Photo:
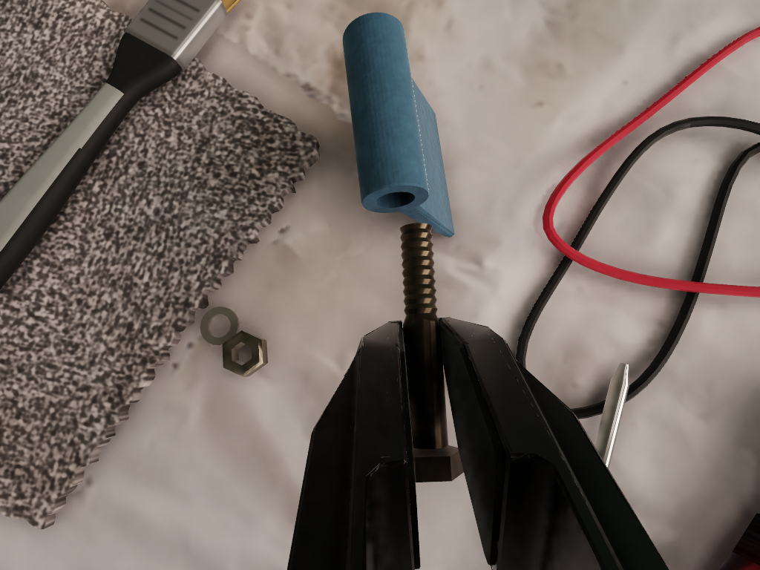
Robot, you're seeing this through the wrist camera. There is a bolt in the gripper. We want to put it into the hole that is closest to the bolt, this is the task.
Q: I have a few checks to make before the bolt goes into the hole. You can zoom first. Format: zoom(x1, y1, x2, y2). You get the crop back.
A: zoom(290, 140, 490, 340)
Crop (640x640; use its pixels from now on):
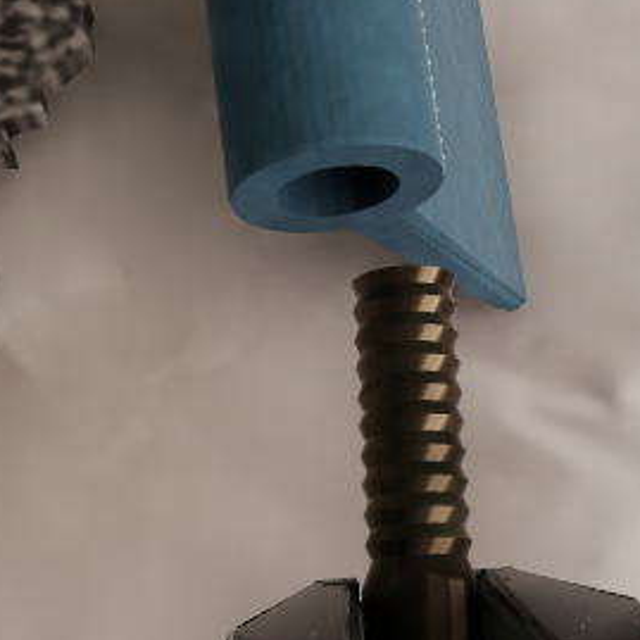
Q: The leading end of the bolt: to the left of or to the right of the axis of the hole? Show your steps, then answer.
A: Leading end at [402, 282], hole at [337, 192]
Gap along the axis ≈ 7.4 mm
Pushed straight in, it lands at [390, 195]
Its miss has a component of 52.0 px to the right
Scale that way ≈ 12.46 px/mm
Offset = 52.0 / 12.46 = 4.2 mm
=> right
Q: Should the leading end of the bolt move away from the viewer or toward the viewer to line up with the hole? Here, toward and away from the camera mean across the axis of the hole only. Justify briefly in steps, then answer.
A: Leading end at [402, 282], hole at [337, 192]
Gap along the axis ≈ 7.4 mm
Pushed straight in, it lands at [390, 195]
Its miss has a component of 11.8 px away from the viewer
Scale that way ≈ 4.75 px/mm
Offset = 11.8 / 4.75 = 2.5 mm
=> toward
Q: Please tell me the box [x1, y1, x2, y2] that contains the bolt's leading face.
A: [350, 265, 455, 298]
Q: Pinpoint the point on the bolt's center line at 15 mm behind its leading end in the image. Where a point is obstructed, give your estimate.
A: [413, 466]
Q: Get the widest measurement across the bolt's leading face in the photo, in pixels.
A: 105
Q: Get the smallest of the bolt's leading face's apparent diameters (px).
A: 33
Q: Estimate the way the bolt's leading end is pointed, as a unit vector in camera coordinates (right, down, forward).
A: [-0.04, -0.98, 0.18]
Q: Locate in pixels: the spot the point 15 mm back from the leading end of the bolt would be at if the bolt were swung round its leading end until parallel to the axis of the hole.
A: [428, 464]
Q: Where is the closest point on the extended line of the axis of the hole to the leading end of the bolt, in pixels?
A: [349, 280]
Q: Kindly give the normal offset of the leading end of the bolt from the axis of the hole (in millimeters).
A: 4.9
